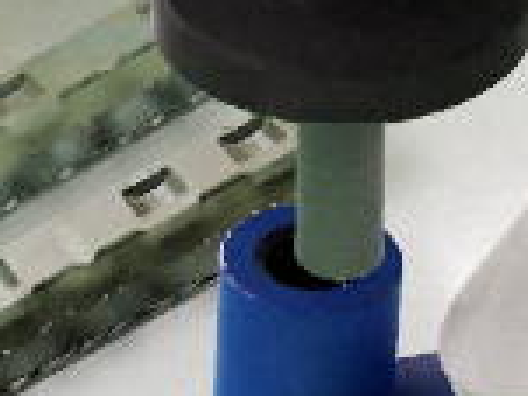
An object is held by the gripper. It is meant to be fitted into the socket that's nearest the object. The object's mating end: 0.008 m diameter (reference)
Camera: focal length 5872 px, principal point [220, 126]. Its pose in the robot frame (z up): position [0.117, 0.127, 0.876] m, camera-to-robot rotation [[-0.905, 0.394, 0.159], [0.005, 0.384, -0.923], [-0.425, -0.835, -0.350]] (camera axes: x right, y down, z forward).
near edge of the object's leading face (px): [338, 286]
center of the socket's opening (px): [312, 258]
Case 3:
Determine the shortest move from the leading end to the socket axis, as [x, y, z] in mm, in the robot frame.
[1.7, -4.7, 1.9]
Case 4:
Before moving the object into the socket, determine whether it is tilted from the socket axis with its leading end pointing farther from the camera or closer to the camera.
closer
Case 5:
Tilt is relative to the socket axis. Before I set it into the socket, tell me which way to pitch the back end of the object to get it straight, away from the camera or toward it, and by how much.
Toward the camera by 2°
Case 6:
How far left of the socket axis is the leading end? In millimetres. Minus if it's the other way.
-3
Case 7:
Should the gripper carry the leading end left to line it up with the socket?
yes
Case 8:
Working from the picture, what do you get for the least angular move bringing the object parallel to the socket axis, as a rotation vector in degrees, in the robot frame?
[-2, -1, -1]
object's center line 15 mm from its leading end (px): [341, 123]
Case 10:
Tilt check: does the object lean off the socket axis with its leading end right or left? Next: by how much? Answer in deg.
1° right
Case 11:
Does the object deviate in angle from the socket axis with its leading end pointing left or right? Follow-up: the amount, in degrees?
1° right
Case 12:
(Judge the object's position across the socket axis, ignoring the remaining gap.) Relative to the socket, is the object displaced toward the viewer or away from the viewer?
Toward the viewer
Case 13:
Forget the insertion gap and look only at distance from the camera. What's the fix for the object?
Move it away from the camera.
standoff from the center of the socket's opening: 3 mm
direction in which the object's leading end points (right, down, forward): [0.00, 0.84, 0.54]
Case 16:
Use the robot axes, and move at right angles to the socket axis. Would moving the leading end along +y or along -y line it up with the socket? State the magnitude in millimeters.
5 mm -y
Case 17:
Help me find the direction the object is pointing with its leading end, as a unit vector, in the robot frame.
[0.42, -0.18, -0.89]
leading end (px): [339, 261]
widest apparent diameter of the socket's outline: 95 px
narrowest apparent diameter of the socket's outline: 55 px
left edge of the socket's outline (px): [264, 256]
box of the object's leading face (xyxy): [296, 237, 383, 286]
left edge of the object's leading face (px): [295, 260]
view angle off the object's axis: 56°
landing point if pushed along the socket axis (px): [338, 289]
